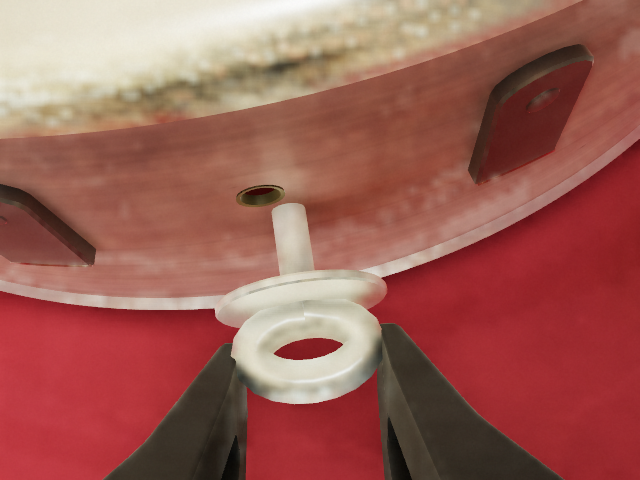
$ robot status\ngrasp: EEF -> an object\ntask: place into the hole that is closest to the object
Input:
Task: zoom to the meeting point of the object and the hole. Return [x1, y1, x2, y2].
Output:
[190, 150, 460, 420]
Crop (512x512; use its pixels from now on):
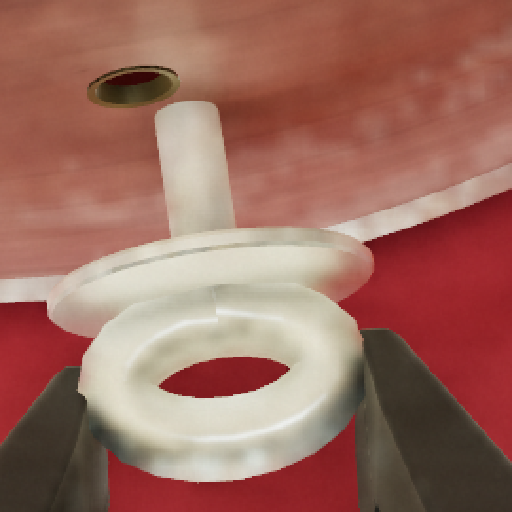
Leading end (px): (186, 113)
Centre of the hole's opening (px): (134, 90)
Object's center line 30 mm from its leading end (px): (236, 458)
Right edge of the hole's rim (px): (171, 84)
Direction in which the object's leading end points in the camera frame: [-0.15, -0.93, 0.34]
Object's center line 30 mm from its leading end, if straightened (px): (243, 457)
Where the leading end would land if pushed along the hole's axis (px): (184, 99)
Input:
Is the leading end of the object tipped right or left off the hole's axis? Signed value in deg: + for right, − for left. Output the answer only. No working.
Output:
1
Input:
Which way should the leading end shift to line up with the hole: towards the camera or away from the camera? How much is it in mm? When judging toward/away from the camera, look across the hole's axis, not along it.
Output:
Towards, 4 mm
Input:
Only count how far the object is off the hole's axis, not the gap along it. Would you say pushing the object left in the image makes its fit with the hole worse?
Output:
No
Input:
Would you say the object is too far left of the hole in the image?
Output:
No
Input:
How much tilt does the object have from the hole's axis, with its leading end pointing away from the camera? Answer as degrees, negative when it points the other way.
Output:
1
